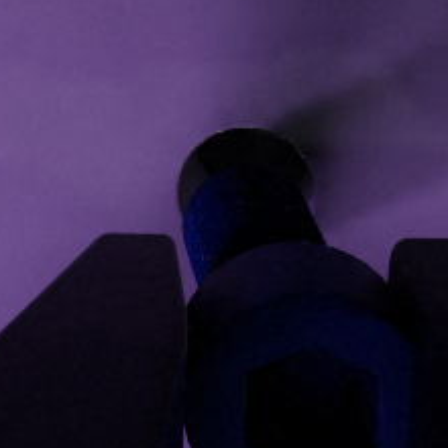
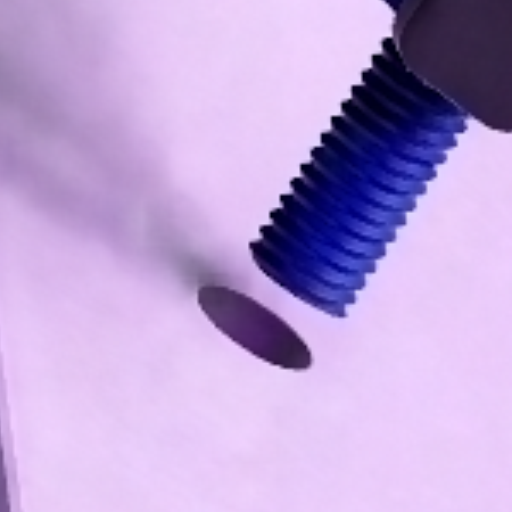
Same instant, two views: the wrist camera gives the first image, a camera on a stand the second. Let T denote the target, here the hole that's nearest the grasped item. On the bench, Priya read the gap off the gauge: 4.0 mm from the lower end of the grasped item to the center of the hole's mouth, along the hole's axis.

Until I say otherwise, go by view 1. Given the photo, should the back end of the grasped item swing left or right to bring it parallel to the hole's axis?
Left
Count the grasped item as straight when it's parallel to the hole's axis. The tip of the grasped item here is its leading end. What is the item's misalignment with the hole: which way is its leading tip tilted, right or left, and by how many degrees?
Left, 7.5 degrees
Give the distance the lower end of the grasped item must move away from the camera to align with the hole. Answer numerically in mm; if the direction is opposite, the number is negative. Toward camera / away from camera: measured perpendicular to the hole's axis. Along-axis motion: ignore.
-0.7
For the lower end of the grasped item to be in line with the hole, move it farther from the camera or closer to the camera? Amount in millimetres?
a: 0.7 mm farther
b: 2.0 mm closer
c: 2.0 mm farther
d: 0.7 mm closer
d
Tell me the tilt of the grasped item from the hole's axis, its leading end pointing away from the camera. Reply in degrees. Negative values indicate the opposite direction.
-1.2
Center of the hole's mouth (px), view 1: x=246, y=194
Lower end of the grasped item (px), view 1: x=246, y=223
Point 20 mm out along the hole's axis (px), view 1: x=228, y=295
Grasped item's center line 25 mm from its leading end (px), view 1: x=282, y=386
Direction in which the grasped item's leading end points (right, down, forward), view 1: [-0.01, -0.21, 0.98]
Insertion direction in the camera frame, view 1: [0.12, -0.17, 0.98]
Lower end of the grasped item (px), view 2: x=295, y=283
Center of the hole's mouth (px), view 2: x=255, y=326
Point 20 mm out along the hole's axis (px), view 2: x=411, y=96
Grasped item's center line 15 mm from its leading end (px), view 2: x=415, y=103
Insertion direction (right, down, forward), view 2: [-0.53, 0.77, 0.35]
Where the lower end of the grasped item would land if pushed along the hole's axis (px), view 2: x=264, y=329
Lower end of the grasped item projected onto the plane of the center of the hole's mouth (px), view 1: x=249, y=205
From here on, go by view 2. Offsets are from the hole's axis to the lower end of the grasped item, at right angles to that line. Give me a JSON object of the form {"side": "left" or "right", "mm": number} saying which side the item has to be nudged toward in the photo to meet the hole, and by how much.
{"side": "left", "mm": 0.6}
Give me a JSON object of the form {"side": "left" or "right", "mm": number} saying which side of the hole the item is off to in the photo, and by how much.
{"side": "right", "mm": 0.6}
